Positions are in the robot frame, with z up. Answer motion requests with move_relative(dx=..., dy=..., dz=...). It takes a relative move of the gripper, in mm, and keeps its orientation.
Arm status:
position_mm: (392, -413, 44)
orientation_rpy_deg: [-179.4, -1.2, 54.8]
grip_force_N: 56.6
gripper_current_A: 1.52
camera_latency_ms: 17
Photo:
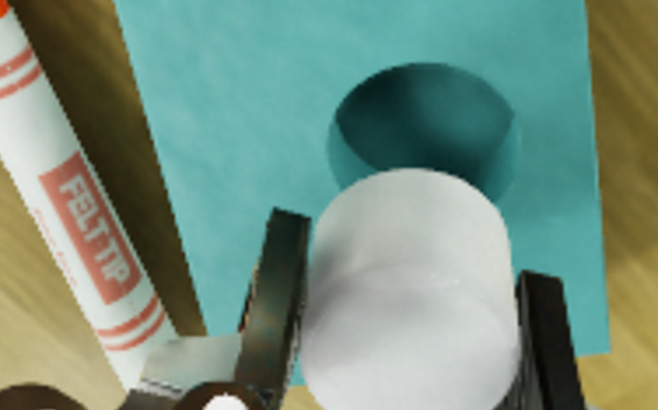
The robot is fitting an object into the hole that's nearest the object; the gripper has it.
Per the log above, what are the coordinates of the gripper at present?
(392, -413, 44)
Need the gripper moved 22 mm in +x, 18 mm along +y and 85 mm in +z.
move_relative(dx=22, dy=18, dz=85)
